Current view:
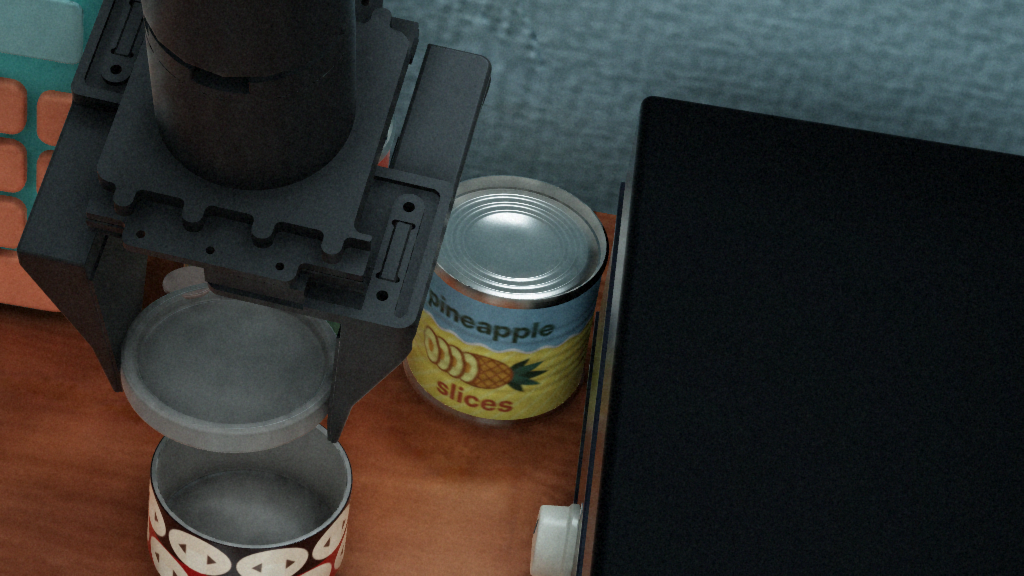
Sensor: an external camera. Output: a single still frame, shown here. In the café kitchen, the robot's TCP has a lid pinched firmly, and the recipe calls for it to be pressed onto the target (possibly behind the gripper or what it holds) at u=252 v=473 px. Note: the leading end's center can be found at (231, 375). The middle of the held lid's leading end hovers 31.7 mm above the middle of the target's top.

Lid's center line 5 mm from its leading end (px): (231, 363)
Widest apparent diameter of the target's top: 203 px
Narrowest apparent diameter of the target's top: 148 px
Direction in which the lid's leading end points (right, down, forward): [-0.11, 0.74, 0.67]
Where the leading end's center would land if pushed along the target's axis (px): (225, 447)
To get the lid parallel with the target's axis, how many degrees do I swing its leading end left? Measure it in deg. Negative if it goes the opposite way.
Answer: 1
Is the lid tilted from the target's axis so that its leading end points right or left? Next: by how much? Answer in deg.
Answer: Right, 1°
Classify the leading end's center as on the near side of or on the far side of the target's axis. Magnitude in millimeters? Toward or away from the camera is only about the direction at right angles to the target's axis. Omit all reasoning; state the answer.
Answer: Far side, 10 mm
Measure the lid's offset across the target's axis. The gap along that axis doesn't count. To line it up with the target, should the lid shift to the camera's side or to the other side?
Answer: the camera's side
